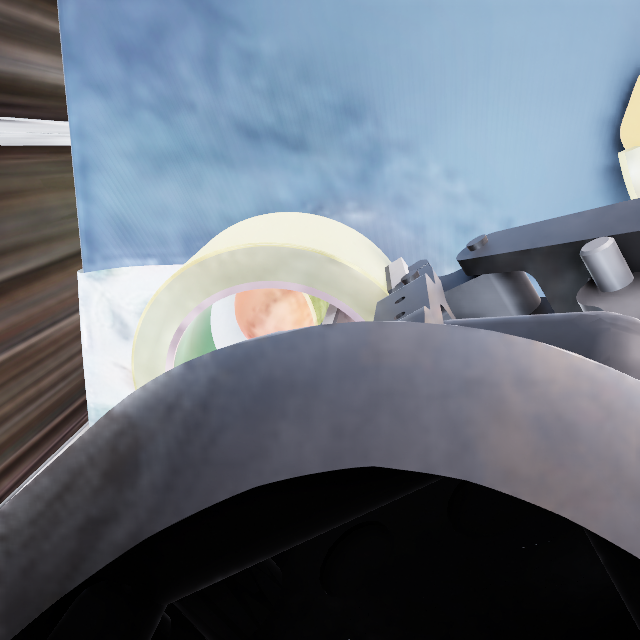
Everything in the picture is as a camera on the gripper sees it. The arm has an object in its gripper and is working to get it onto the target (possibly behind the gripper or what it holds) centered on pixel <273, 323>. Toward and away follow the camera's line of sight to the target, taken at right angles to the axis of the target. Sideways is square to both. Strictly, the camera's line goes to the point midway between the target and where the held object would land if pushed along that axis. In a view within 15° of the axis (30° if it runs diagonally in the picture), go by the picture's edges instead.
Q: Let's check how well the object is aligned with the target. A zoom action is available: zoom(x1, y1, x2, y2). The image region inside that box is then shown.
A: zoom(60, 80, 450, 470)
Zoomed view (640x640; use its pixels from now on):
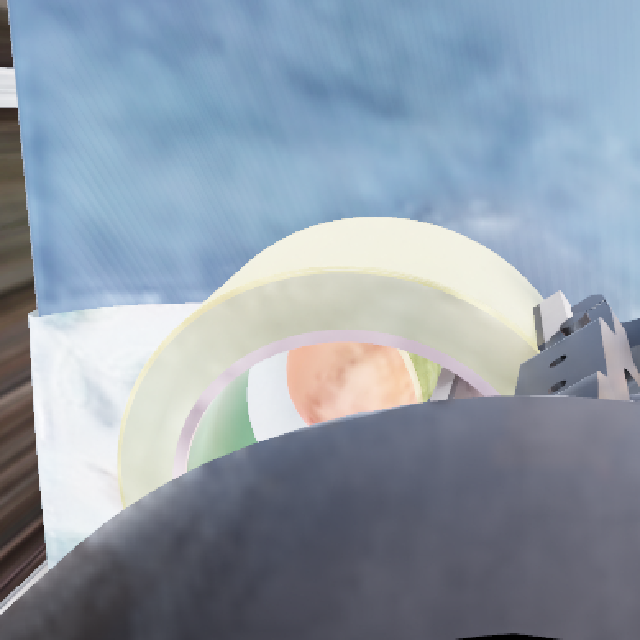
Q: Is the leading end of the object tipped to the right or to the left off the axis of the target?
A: left
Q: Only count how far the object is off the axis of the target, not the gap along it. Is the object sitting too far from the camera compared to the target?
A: No
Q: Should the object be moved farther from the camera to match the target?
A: Yes
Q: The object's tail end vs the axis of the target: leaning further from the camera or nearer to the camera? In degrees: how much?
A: 2° further
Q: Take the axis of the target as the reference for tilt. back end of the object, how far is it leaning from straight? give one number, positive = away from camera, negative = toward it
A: +2°
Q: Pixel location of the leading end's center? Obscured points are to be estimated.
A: [383, 410]
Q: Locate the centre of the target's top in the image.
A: [350, 399]
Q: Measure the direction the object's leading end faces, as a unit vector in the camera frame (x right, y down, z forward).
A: [0.06, -0.41, 0.91]
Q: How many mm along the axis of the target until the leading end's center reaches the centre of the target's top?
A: 7 mm
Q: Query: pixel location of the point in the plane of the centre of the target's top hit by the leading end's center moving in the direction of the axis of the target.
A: [387, 400]
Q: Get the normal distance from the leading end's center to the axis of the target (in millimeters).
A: 11
